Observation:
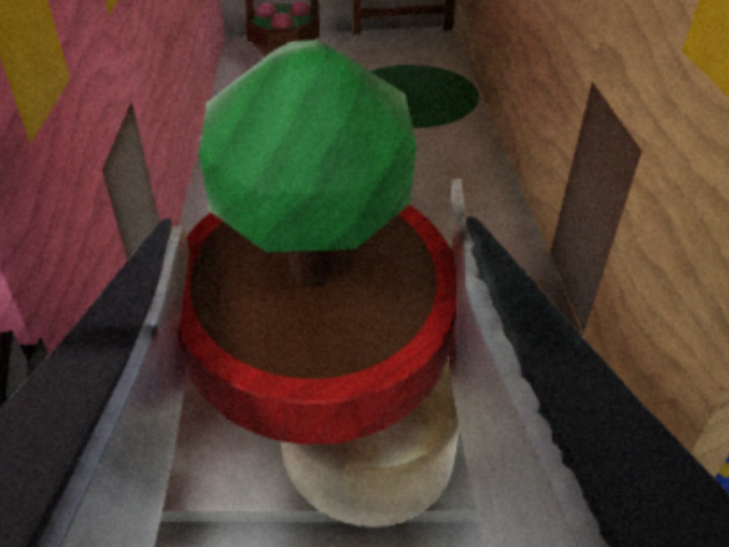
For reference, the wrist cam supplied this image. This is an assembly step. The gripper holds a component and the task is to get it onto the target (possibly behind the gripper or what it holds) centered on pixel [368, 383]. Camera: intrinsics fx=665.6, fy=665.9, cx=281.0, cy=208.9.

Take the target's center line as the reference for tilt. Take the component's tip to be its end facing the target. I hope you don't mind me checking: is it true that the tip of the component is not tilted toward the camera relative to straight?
Yes
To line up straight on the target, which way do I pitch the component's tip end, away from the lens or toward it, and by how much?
Toward the lens, 6°
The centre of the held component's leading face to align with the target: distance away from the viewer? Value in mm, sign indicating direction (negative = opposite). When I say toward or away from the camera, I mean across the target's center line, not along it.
3
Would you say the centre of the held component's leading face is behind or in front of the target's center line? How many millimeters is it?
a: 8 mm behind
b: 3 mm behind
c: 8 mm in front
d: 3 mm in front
d
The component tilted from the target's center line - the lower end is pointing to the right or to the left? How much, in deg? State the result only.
left, 1°
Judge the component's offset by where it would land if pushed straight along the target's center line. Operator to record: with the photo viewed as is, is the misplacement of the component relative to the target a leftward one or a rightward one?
Leftward
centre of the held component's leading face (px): (313,318)
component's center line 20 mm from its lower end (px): (309,217)
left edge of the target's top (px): (276,382)
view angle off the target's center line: 37°
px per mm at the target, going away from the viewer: 5.1
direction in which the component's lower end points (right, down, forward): [0.06, 0.72, 0.69]
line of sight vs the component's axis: 37°
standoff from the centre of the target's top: 19 mm
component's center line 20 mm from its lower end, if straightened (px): (307,206)
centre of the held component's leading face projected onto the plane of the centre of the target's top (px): (317,398)
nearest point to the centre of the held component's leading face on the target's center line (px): (369,302)
